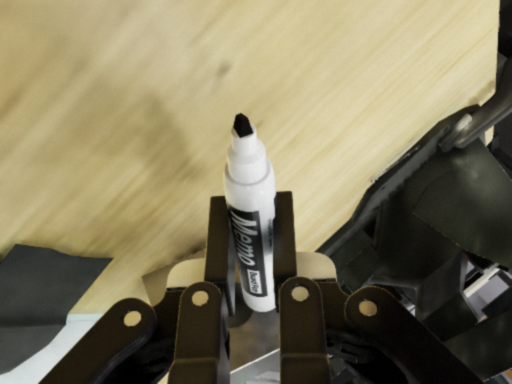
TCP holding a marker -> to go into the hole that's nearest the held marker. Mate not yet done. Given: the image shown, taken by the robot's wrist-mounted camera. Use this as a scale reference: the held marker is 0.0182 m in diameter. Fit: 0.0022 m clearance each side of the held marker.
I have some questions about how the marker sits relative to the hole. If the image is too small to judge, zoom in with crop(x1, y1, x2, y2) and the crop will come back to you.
crop(170, 140, 380, 350)
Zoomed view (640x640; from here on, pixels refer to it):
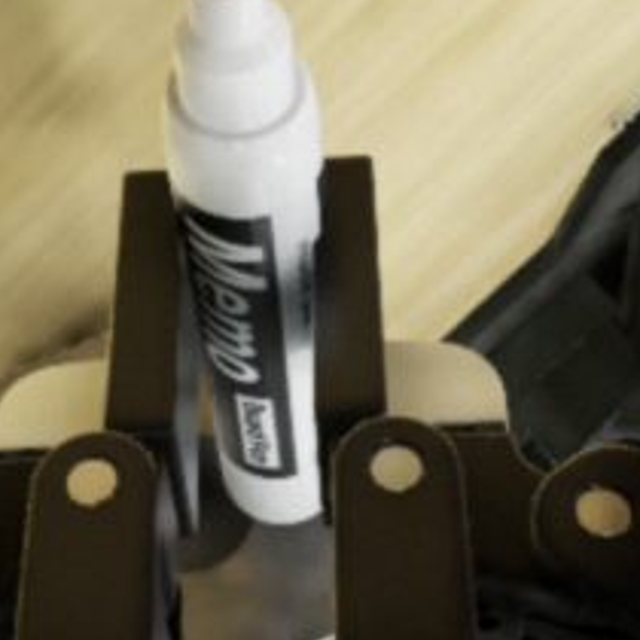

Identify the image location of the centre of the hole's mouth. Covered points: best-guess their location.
(185, 500)

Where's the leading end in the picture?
(282, 468)

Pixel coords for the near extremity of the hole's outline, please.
(198, 571)

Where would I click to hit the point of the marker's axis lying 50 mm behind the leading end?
(263, 303)

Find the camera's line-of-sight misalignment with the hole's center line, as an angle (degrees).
18 degrees

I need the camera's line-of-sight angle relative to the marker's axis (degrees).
24 degrees

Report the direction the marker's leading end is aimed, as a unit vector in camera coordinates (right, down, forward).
[0.06, 0.59, 0.80]

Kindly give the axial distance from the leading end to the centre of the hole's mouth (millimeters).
8 mm

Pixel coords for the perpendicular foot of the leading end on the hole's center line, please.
(180, 485)

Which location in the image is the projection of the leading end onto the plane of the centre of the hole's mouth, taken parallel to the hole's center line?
(284, 484)

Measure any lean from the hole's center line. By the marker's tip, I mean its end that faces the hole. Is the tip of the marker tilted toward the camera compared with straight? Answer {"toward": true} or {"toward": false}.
{"toward": true}

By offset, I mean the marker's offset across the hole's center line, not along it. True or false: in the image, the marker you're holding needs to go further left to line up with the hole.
True

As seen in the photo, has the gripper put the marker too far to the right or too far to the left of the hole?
It has put it too far to the right.
